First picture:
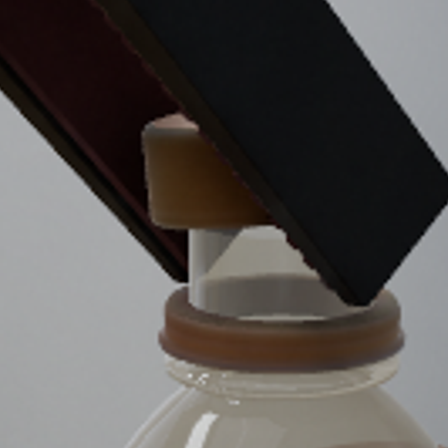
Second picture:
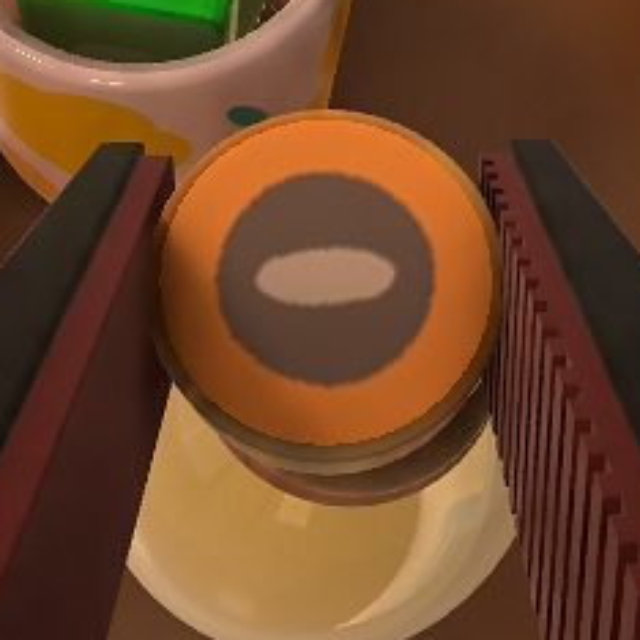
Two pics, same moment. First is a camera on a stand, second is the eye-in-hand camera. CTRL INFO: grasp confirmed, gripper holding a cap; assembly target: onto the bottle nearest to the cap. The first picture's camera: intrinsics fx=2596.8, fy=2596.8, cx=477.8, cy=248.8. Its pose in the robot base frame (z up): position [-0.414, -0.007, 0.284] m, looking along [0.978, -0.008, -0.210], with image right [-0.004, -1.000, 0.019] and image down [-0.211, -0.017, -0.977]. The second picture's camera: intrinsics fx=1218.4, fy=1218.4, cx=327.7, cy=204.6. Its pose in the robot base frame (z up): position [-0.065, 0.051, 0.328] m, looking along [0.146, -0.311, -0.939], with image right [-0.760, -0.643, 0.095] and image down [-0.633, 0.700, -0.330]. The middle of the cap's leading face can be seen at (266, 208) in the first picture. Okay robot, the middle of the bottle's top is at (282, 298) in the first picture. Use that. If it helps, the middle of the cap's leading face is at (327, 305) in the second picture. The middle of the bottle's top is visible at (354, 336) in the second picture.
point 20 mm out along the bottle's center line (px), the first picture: (283, 159)
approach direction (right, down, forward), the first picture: [-0.02, 0.98, 0.21]
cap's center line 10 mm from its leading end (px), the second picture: (326, 284)
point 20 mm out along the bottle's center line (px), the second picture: (379, 287)
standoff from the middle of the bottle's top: 12.3 mm
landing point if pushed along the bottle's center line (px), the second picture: (316, 334)
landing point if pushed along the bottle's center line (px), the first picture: (265, 293)
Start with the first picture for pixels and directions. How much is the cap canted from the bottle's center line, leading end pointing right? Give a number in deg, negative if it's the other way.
7
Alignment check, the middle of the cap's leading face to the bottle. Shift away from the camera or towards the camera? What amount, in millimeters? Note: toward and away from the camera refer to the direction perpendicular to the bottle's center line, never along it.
towards, 3.4 mm
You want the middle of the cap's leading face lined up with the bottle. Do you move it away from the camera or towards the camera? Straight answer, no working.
towards
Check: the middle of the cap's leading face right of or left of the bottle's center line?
left
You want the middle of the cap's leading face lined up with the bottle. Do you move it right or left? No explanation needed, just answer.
right
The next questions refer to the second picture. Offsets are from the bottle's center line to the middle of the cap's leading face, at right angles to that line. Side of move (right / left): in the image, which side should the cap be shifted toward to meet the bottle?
Right
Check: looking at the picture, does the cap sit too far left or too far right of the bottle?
Too far left
